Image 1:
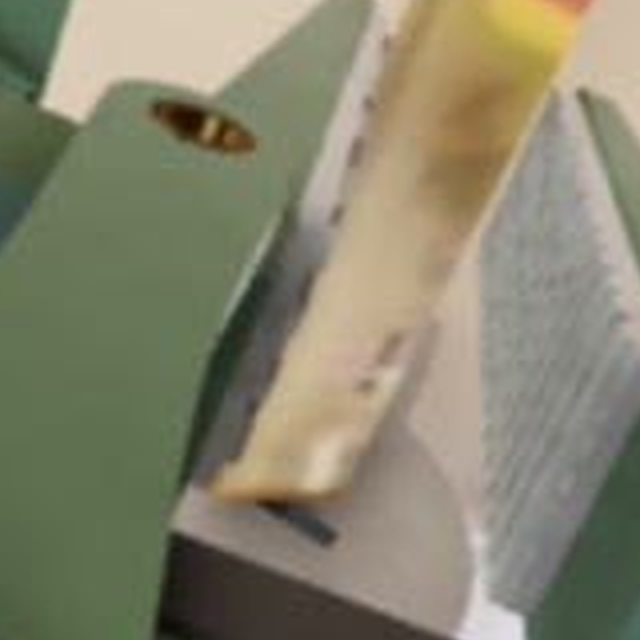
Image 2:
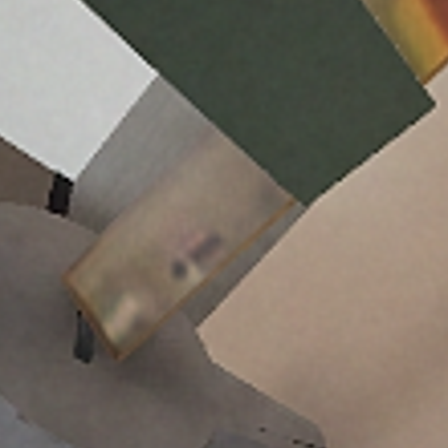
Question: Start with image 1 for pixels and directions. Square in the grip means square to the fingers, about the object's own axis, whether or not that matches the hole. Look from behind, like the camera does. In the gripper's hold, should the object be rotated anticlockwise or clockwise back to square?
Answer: It should be rotated clockwise by 26 degrees.
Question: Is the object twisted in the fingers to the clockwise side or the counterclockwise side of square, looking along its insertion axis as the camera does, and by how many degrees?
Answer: the counterclockwise side, 26 degrees
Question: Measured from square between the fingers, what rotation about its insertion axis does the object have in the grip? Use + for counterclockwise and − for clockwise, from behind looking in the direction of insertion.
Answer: 26°
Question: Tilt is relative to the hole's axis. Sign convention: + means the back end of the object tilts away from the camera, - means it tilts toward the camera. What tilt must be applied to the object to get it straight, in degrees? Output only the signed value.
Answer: -6
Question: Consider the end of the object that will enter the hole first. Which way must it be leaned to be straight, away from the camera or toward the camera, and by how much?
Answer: Away from the camera, 6°
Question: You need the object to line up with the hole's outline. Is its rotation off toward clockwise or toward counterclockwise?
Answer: It's off toward counterclockwise.
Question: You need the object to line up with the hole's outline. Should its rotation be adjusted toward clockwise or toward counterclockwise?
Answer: It should be adjusted toward clockwise.
